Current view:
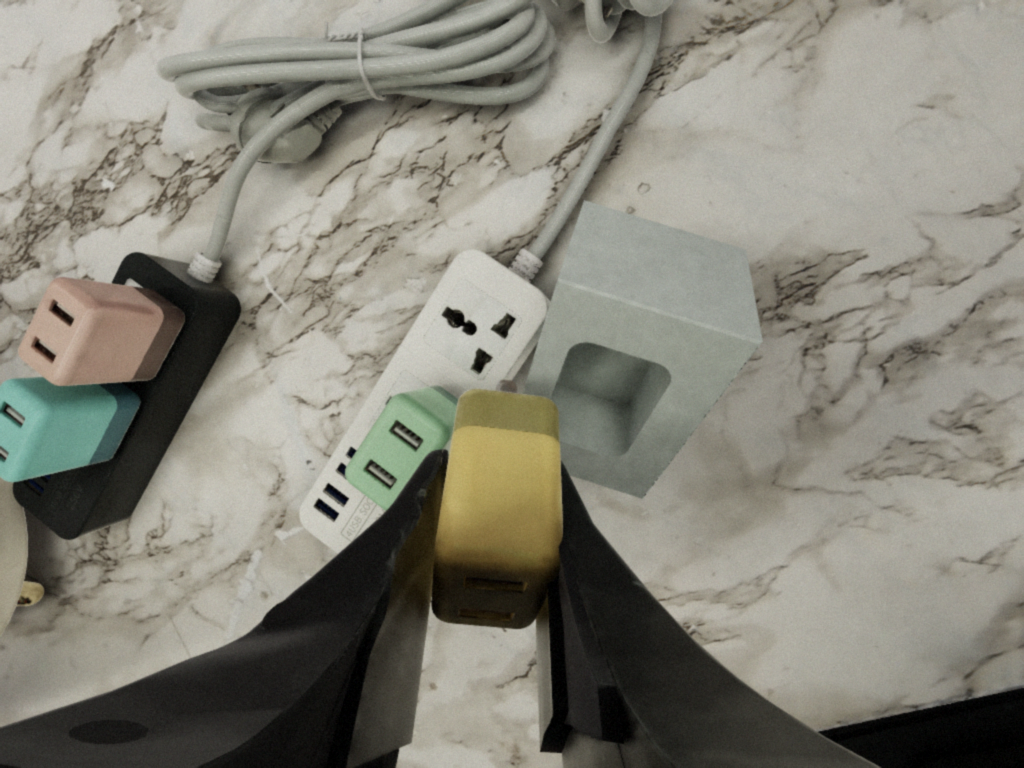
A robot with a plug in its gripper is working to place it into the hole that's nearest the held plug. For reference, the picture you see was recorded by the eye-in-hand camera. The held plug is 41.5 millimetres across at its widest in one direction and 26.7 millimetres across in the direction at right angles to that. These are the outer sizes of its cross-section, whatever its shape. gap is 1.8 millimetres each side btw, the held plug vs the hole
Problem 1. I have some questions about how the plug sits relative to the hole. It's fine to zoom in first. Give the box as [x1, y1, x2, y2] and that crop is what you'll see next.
[300, 210, 820, 730]
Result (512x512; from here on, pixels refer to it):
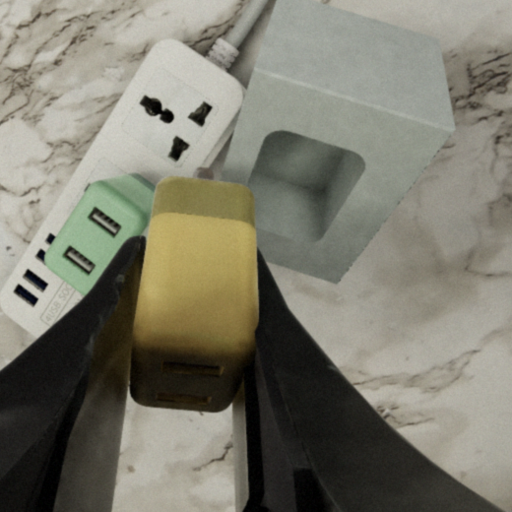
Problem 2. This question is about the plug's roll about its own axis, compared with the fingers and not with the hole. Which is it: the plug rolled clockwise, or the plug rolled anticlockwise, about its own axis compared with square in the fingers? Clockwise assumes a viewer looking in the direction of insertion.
clockwise
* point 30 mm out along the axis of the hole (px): (282, 270)
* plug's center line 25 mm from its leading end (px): (196, 248)
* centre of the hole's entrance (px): (295, 192)
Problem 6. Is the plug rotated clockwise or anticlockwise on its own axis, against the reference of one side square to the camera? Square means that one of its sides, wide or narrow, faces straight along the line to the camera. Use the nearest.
clockwise
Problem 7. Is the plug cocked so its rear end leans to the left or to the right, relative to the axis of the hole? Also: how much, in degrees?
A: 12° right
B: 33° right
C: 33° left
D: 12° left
A
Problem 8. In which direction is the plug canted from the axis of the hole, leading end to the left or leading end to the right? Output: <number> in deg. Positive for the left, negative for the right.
12
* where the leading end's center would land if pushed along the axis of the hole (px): (205, 171)
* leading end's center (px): (201, 182)
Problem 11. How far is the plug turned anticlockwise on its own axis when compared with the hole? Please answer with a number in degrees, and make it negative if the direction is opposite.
3
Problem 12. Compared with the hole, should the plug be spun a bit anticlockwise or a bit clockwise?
clockwise
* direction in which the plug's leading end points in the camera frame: [0.04, -0.72, 0.69]
